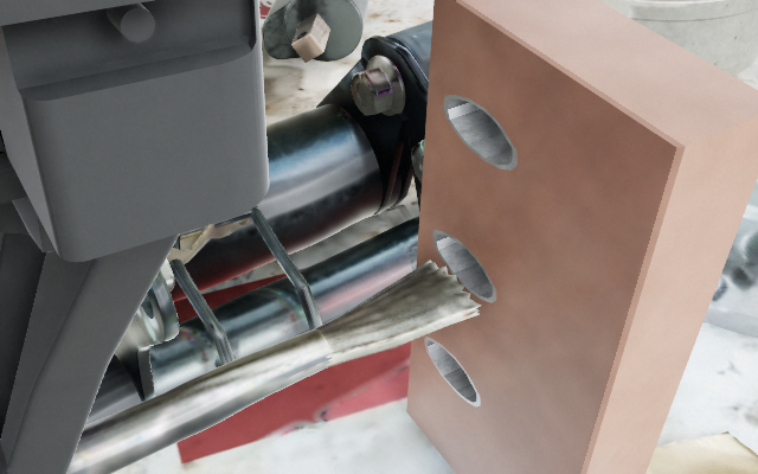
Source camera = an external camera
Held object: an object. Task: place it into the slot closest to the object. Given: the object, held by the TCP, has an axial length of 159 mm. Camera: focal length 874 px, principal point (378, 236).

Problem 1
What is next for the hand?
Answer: Move the object 3.3 mm toward the top of the picture and 2.3 mm toward the viewer. Then guide it straight in.
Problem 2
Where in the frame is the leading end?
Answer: (457, 285)
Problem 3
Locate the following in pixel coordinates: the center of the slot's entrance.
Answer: (463, 264)
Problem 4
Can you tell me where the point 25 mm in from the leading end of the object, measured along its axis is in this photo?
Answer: (347, 333)
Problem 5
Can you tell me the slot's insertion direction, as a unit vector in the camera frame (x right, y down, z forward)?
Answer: [0.85, -0.33, 0.42]
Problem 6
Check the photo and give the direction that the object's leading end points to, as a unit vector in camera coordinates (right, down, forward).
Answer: [0.85, -0.33, 0.41]
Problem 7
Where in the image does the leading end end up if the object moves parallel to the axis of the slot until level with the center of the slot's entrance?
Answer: (465, 282)
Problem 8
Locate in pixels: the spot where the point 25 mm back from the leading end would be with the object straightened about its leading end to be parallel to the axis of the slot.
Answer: (348, 334)
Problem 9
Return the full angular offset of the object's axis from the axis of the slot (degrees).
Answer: 1
